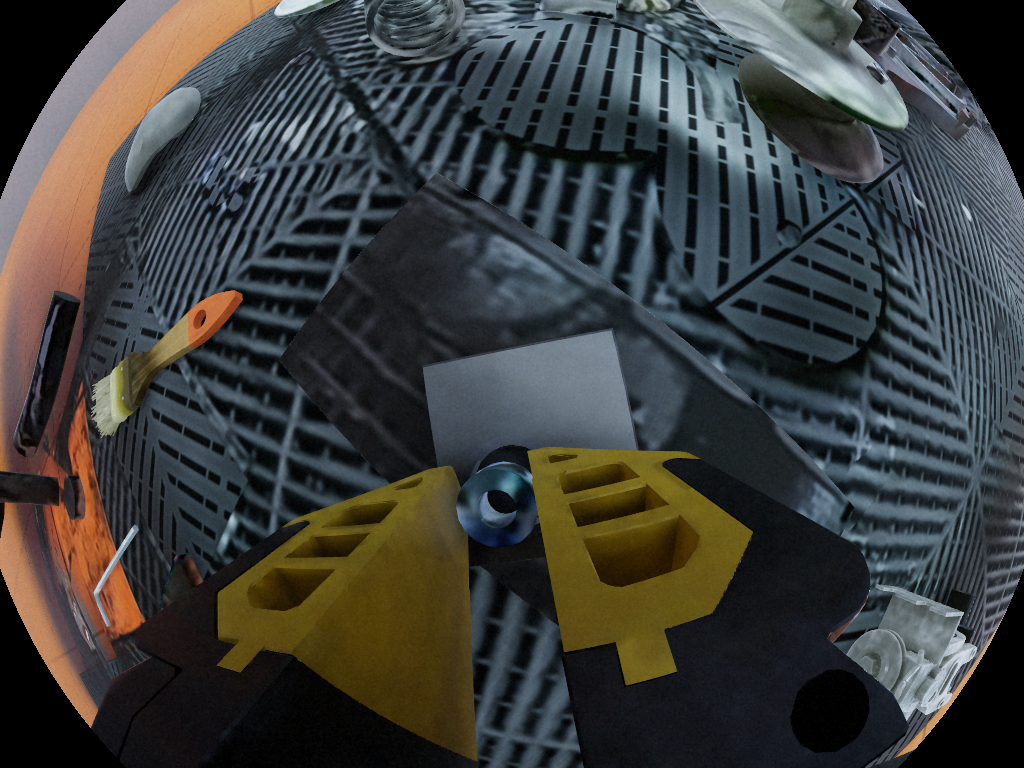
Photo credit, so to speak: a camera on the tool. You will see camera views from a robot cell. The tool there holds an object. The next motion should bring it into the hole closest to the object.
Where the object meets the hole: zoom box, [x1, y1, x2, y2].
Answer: [420, 400, 600, 580]
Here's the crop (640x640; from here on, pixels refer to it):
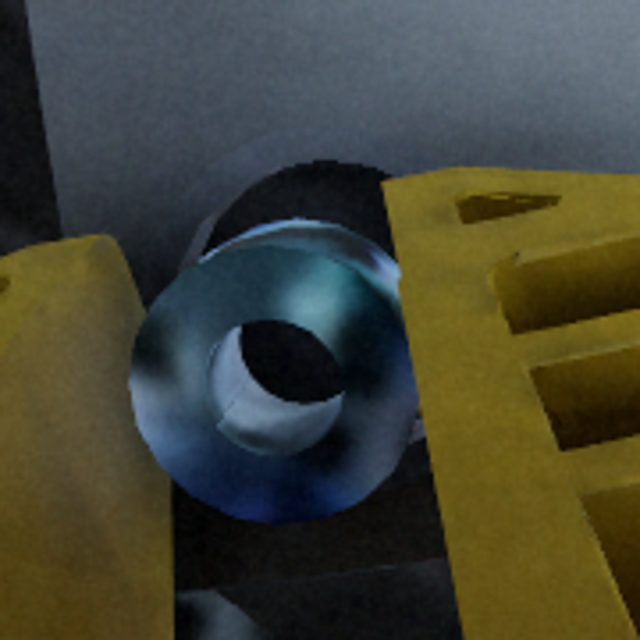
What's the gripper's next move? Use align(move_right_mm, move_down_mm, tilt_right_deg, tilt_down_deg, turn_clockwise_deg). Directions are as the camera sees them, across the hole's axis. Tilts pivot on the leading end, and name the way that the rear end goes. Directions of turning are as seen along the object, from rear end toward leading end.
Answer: align(1.3, -1.2, 2, -3, 0)
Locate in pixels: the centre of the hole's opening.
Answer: (327, 316)
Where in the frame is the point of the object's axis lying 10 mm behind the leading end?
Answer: (279, 376)
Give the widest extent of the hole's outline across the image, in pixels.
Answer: 311
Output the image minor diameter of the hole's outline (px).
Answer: 301
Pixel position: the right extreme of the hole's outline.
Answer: (485, 316)
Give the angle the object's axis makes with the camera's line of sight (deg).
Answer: 15
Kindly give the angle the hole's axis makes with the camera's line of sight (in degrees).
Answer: 10
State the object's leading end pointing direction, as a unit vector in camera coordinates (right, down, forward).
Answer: [0.13, 0.07, 0.99]
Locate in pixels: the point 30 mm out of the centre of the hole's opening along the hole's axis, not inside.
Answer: (270, 397)
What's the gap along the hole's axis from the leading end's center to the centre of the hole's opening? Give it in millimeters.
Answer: Unclear when looking along the axis: about 2 to 13 mm. A side view would settle it.
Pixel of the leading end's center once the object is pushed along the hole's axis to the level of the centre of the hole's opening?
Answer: (310, 332)
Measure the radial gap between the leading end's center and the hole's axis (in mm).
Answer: 1.8
